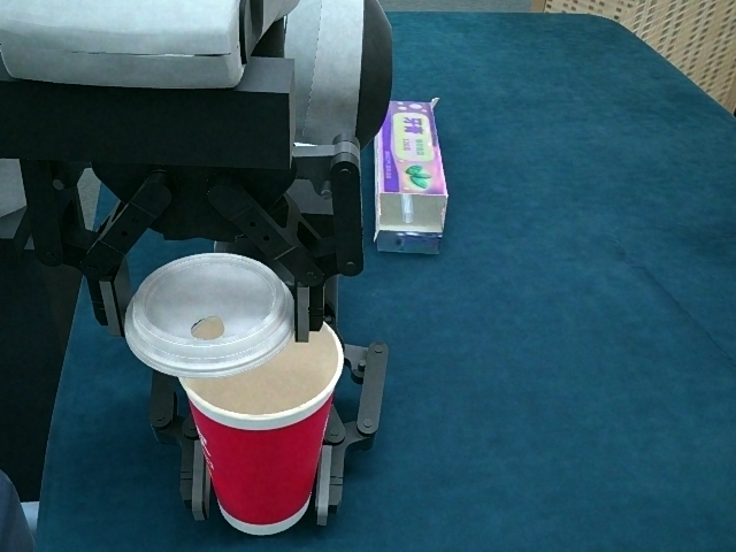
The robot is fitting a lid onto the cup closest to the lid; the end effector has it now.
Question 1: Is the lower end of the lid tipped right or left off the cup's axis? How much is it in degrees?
Right, 0.9°
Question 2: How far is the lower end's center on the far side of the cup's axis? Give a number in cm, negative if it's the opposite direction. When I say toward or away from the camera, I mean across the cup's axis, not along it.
+2.18
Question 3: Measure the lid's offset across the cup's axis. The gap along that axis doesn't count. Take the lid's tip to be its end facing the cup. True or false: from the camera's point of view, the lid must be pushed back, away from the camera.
False
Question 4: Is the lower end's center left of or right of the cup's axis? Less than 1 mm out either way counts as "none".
Left
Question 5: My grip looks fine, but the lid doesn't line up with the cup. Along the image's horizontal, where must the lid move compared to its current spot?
To the right of it.
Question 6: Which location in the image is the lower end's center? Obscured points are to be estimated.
(212, 318)
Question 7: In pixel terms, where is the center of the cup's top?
(261, 354)
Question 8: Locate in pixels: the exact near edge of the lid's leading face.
(213, 378)
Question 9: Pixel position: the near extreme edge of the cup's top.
(266, 418)
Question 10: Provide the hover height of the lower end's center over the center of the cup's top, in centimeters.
0.53 cm
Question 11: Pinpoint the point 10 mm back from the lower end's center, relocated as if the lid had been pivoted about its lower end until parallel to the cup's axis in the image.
(211, 303)
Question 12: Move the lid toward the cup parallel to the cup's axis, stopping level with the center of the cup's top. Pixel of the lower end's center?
(213, 326)
